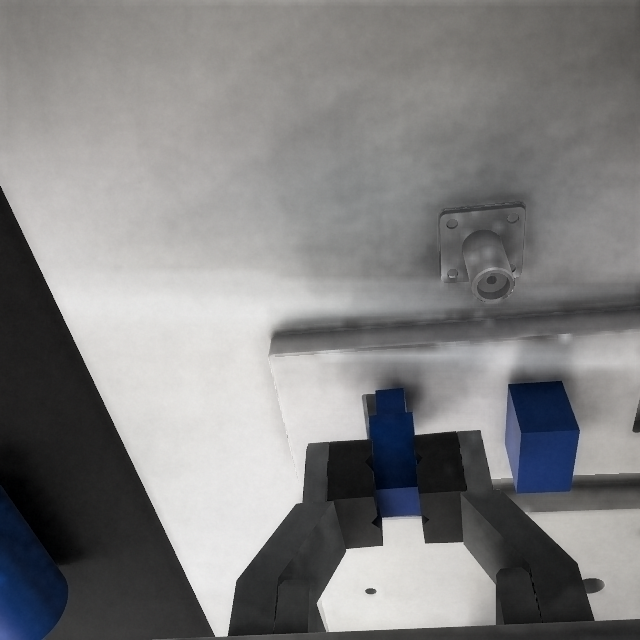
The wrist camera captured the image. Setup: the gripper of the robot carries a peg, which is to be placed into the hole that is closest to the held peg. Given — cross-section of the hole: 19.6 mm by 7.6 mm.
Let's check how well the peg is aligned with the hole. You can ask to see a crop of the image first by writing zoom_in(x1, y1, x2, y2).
zoom_in(250, 320, 510, 580)
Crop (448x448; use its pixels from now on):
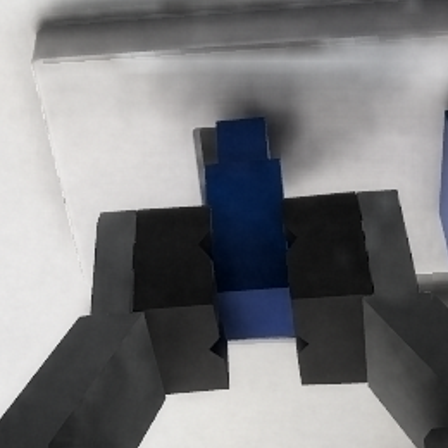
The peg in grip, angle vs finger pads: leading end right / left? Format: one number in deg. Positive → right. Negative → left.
0
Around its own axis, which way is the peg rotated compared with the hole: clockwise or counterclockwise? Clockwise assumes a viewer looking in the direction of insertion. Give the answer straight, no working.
counterclockwise
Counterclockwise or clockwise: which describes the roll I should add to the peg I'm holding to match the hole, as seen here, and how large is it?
Clockwise, 2°.
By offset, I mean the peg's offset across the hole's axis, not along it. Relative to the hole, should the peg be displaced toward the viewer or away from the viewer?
Away from the viewer
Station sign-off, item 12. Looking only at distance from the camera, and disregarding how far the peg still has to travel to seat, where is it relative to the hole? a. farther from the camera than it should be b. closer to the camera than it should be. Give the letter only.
b
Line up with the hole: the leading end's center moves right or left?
left
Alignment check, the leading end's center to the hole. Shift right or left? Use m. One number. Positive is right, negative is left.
-0.003
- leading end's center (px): [247, 165]
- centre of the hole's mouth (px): [224, 175]
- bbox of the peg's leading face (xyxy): [215, 116, 276, 210]
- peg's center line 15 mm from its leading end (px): [252, 249]
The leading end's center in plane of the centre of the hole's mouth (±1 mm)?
no
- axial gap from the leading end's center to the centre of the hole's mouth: 0.003 m
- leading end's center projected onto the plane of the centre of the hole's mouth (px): [246, 152]
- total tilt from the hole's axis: 1 degree
